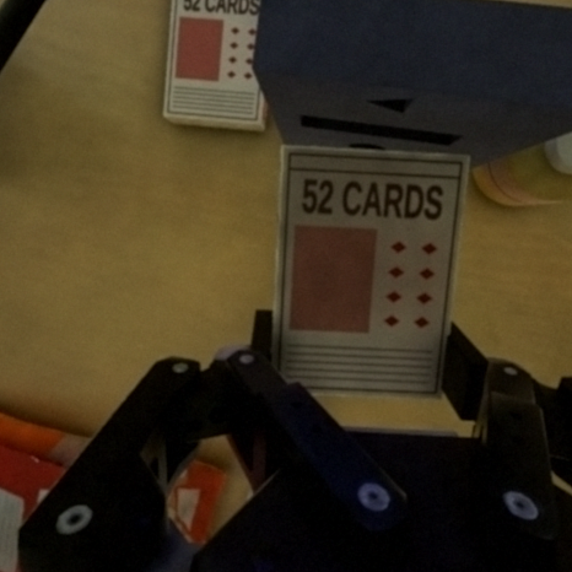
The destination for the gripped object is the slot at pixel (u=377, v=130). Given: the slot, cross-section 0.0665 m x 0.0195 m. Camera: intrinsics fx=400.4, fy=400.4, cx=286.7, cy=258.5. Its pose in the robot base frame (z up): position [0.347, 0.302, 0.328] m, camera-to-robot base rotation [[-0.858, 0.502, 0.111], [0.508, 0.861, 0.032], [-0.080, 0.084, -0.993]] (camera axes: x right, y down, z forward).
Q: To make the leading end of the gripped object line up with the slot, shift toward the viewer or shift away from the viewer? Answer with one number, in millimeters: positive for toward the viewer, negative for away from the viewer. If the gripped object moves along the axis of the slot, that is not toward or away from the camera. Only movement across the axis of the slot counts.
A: -27.6
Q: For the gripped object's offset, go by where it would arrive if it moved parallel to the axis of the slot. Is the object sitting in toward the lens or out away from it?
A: in
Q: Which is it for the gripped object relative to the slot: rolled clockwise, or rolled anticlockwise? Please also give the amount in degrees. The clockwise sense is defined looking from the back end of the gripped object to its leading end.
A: clockwise, 5.4°
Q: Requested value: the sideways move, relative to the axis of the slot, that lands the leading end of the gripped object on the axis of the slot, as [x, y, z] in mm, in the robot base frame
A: [-3.1, 2.5, -27.3]
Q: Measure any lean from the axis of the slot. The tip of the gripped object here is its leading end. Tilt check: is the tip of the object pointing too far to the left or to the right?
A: left
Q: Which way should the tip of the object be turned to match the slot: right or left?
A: Right
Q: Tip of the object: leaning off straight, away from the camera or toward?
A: Toward
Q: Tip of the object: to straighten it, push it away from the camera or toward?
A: Away
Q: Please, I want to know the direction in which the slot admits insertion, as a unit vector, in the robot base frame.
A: [-0.63, -0.78, 0.00]
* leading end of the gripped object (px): (370, 152)
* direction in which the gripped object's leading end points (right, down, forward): [0.05, -0.99, -0.15]
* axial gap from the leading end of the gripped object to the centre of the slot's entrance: 14.6 mm
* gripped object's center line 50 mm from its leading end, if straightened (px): (349, 287)
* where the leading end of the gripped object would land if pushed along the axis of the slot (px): (377, 111)
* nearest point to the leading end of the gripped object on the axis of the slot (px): (371, 165)
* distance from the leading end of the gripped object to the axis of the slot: 27.6 mm
